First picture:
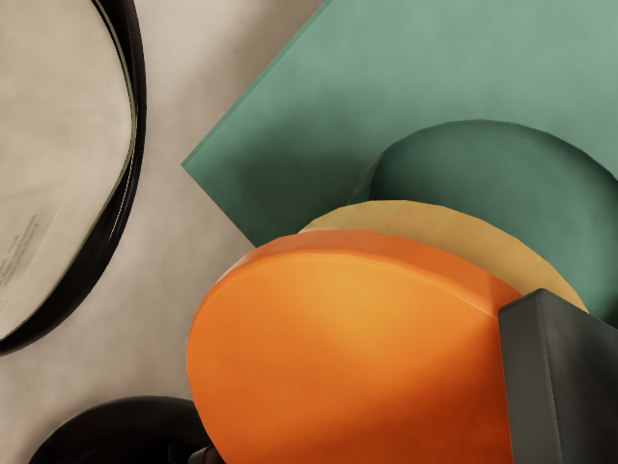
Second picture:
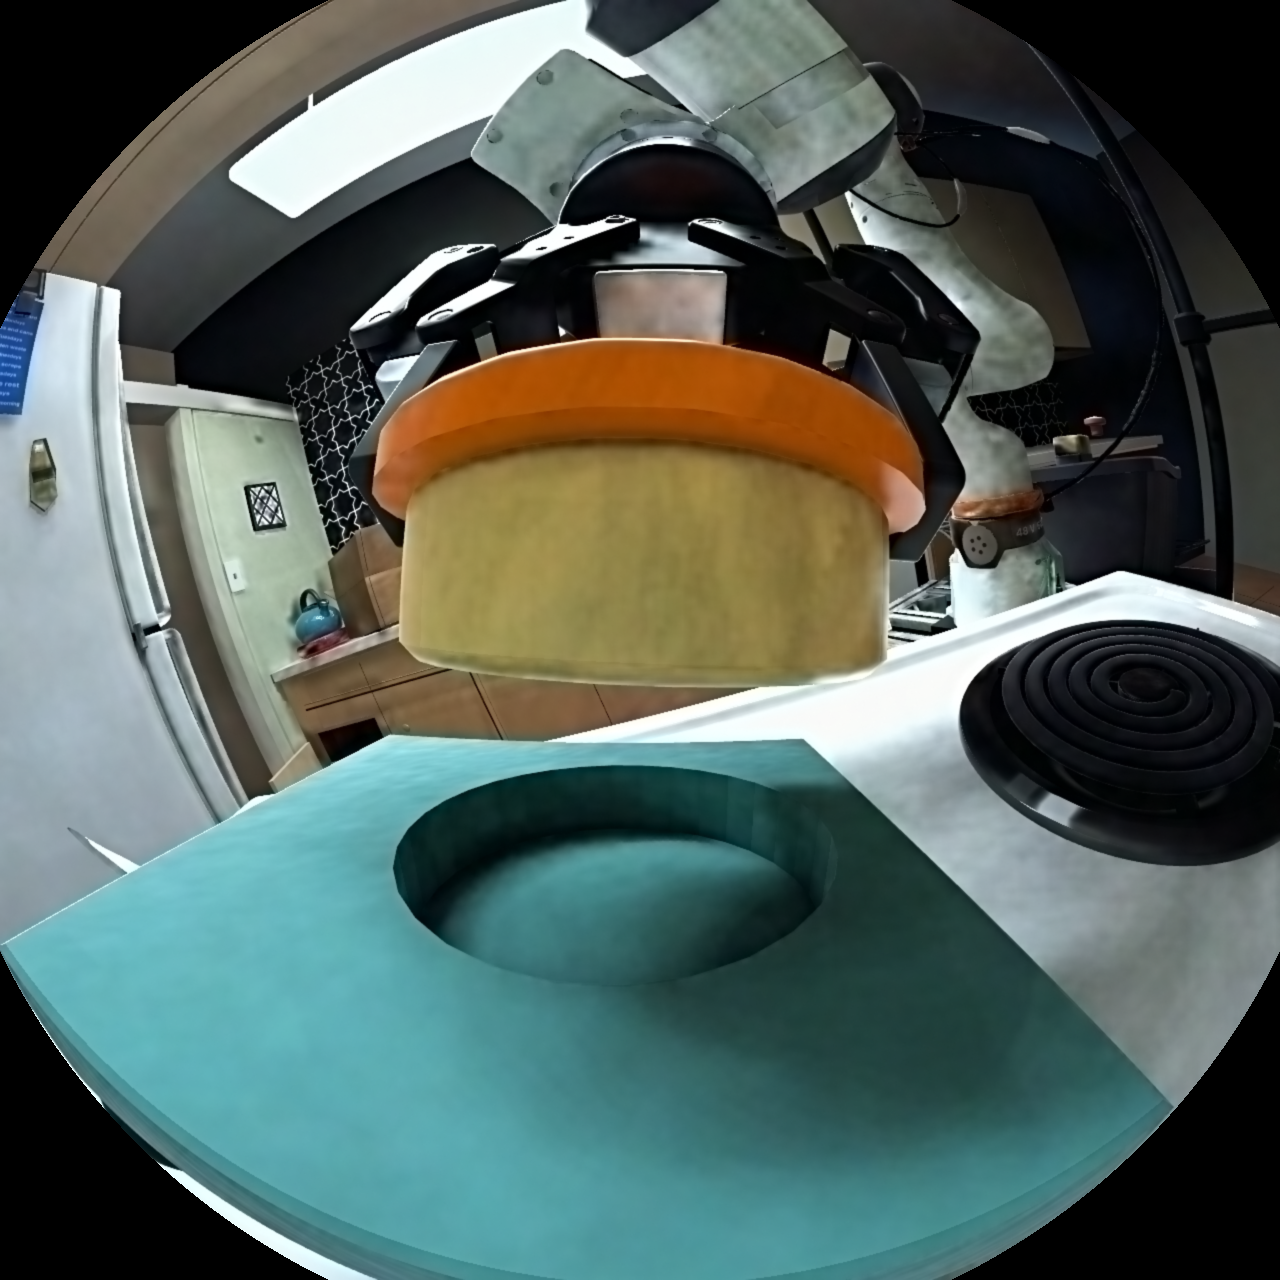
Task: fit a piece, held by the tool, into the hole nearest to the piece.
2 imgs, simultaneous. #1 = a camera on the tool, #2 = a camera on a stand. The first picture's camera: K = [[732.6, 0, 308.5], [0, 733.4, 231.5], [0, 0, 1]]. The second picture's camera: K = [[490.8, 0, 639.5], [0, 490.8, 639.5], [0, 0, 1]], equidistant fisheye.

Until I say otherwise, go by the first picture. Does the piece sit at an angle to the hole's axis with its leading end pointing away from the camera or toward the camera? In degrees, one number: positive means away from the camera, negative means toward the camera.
-3.6
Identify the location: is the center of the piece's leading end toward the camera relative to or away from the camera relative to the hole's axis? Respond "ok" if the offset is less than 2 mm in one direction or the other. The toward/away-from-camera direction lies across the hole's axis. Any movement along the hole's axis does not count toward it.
Away
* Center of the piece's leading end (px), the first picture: [426, 347]
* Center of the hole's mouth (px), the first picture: [485, 269]
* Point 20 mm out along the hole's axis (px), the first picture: [461, 317]
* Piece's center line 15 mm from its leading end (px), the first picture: [400, 398]
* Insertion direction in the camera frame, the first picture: [0.44, -0.45, 0.78]
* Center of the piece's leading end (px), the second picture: [642, 658]
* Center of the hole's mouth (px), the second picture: [614, 834]
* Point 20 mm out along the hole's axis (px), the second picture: [611, 716]
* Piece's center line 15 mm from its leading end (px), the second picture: [646, 556]
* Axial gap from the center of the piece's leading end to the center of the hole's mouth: 29.0 mm
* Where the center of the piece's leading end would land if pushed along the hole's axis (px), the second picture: [644, 838]
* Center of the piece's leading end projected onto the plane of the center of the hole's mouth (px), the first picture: [465, 275]
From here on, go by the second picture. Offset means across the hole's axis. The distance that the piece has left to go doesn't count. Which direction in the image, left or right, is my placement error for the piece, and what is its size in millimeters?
Right, 4.8 mm
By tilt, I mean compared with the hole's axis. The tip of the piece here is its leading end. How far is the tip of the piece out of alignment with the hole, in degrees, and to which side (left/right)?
2.9 degrees, left
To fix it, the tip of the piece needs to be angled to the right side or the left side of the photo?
It needs to be angled to the right side.
